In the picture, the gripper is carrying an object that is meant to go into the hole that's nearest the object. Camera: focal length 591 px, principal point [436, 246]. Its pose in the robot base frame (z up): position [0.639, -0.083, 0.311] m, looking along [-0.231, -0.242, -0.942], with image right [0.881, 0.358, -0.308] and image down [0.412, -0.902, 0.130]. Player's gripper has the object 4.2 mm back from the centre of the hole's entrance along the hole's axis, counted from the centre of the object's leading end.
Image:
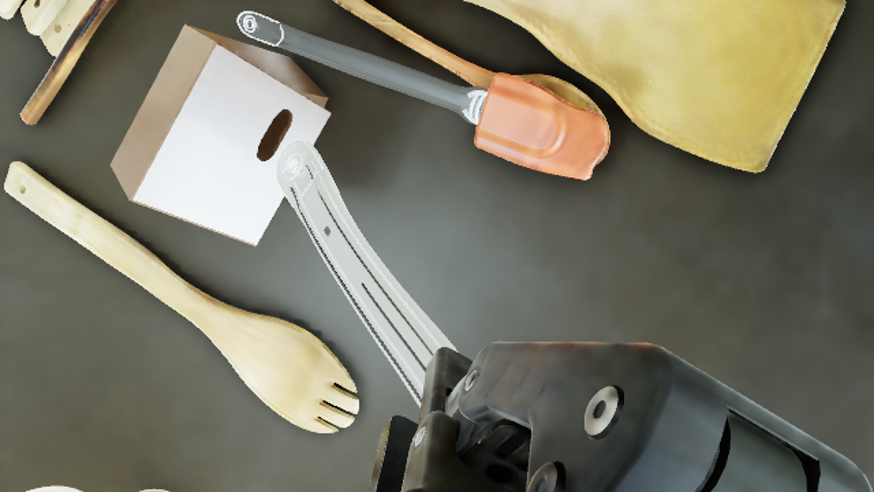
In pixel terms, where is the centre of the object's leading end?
[285, 150]
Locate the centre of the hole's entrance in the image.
[274, 135]
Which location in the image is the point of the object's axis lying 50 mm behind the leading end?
[326, 213]
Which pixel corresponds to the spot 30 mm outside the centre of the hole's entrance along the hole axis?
[302, 156]
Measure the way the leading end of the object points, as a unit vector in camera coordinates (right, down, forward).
[-0.48, -0.59, 0.65]
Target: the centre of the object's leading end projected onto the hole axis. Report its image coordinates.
[278, 138]
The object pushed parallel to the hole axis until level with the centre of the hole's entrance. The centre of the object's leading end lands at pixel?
[282, 147]
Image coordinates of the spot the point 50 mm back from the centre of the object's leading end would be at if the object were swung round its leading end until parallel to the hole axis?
[336, 190]
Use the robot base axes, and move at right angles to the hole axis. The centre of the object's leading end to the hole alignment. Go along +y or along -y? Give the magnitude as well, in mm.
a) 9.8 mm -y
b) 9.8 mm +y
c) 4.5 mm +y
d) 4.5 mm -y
c
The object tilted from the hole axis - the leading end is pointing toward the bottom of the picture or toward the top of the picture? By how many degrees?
up, 10.3 degrees
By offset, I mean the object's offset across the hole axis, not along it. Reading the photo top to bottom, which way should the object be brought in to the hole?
Toward the top
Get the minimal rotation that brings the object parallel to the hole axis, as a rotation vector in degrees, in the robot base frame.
[-6, 0, 10]
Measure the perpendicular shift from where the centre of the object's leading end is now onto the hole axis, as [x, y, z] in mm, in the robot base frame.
[-2.9, 4.5, 4.3]
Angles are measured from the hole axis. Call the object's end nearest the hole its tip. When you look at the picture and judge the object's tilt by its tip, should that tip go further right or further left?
The tip should go further left.
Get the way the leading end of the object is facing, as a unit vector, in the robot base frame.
[-0.82, 0.20, -0.54]
